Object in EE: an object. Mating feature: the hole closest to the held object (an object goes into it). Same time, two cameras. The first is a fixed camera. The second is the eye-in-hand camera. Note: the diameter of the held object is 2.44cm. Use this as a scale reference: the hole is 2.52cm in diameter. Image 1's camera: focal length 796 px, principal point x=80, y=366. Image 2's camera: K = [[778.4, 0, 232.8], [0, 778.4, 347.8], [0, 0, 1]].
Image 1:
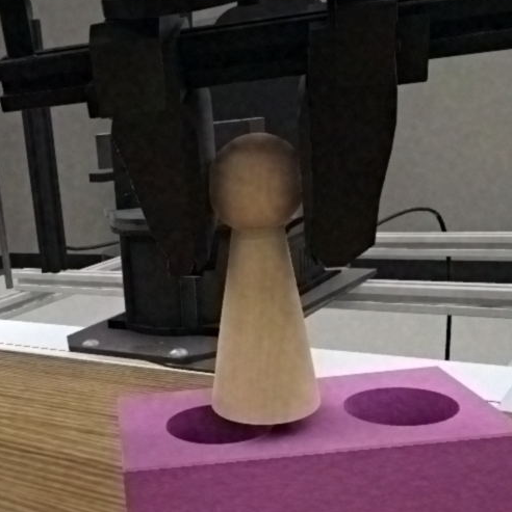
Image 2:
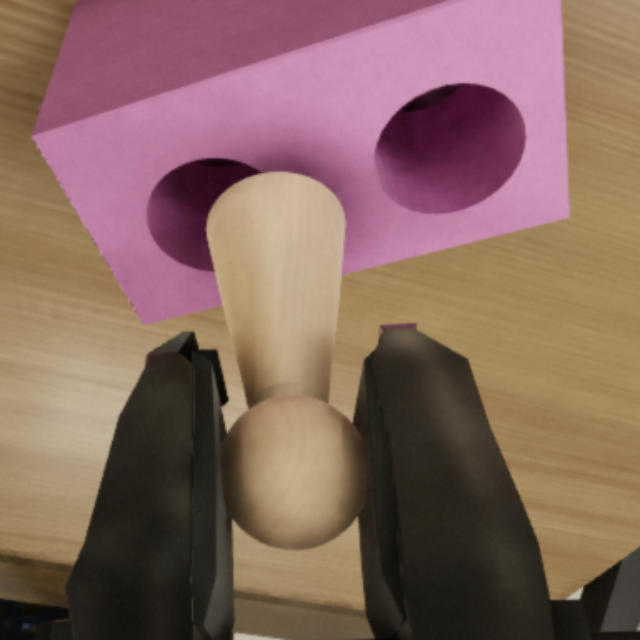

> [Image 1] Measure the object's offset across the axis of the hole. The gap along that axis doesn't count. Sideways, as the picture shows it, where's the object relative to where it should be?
Too far right

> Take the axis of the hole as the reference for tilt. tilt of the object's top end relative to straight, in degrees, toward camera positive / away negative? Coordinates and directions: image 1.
+3°
